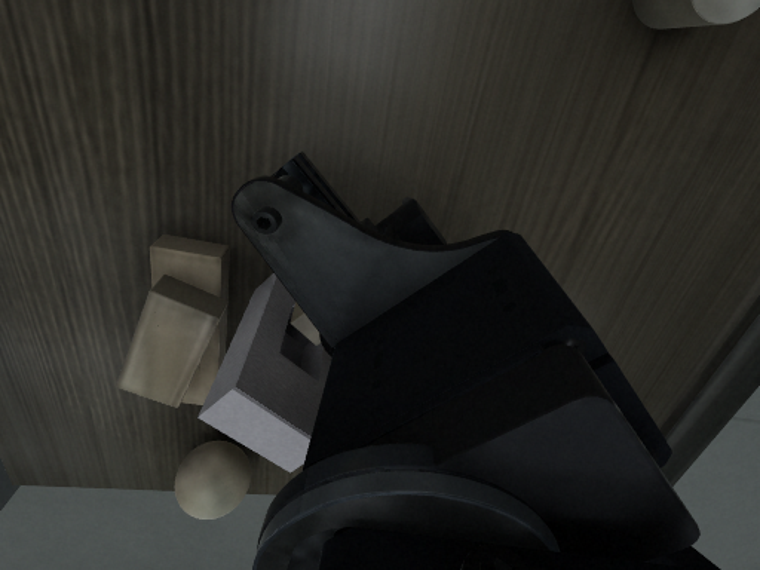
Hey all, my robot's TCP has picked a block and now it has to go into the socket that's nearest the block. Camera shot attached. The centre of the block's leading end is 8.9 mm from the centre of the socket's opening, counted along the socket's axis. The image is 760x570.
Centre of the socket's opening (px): [305, 340]
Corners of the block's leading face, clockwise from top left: [300, 283], [322, 305], [316, 347], [289, 323]
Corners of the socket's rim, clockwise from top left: [292, 303], [325, 330], [318, 382], [279, 352]
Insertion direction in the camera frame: [-0.74, 0.59, 0.31]
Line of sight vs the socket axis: 59°
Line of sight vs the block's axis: 62°
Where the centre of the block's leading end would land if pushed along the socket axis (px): [293, 325]

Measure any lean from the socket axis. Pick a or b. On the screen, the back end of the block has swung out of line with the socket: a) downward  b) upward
a

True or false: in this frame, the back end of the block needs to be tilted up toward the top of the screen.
True

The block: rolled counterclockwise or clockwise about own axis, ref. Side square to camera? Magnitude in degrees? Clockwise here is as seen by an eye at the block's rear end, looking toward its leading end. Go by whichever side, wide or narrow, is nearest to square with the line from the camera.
Counterclockwise, 24°
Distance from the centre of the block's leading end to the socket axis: 7.9 mm
